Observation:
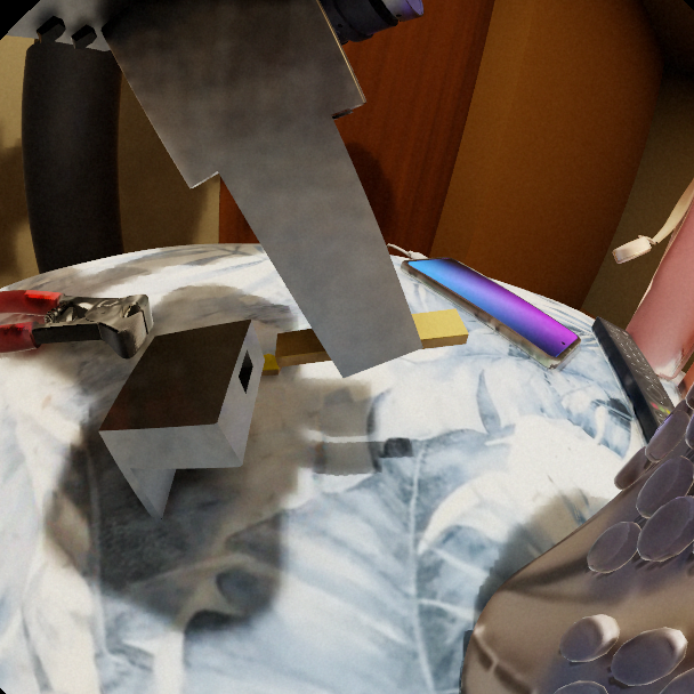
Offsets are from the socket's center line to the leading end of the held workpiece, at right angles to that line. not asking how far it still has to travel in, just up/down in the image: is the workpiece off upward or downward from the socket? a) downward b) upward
b

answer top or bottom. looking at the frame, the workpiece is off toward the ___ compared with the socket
top

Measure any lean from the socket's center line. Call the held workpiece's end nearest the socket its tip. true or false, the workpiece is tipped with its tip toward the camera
true

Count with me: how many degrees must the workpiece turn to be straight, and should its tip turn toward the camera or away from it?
4 degrees, away from the camera.

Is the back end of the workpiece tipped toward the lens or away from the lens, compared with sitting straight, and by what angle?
Away from the lens, 4°
